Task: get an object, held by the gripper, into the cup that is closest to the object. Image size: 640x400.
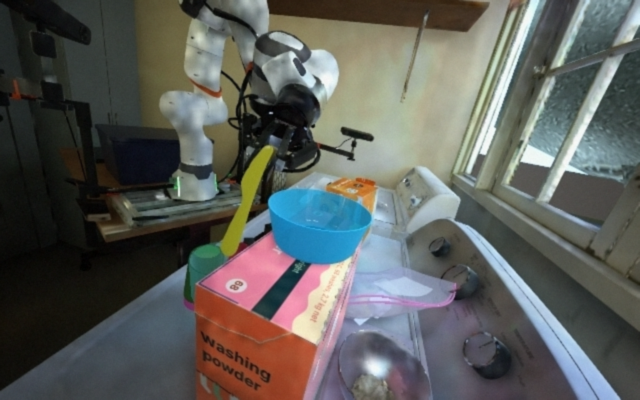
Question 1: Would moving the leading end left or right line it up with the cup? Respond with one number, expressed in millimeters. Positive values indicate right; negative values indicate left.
-8

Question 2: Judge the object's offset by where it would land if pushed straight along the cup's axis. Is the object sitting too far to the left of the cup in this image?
No

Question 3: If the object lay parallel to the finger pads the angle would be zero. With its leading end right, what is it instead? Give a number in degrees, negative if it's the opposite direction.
2

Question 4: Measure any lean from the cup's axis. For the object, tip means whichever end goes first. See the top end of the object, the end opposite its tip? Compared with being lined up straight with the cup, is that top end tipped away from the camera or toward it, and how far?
Away from the camera, 6 degrees.

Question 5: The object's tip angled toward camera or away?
toward

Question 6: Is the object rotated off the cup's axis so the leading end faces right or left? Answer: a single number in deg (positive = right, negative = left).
-15

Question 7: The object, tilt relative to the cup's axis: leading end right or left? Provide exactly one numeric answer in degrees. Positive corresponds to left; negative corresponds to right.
15
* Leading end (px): [226, 256]
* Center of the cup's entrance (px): [221, 257]
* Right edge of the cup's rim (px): [250, 256]
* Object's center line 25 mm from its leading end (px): [232, 241]
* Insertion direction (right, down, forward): [-0.18, 0.93, 0.32]
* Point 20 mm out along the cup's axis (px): [222, 245]
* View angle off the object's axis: 63 deg
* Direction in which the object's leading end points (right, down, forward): [-0.37, 0.92, 0.14]
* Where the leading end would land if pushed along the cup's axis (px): [226, 257]
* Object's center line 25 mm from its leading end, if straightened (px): [227, 241]
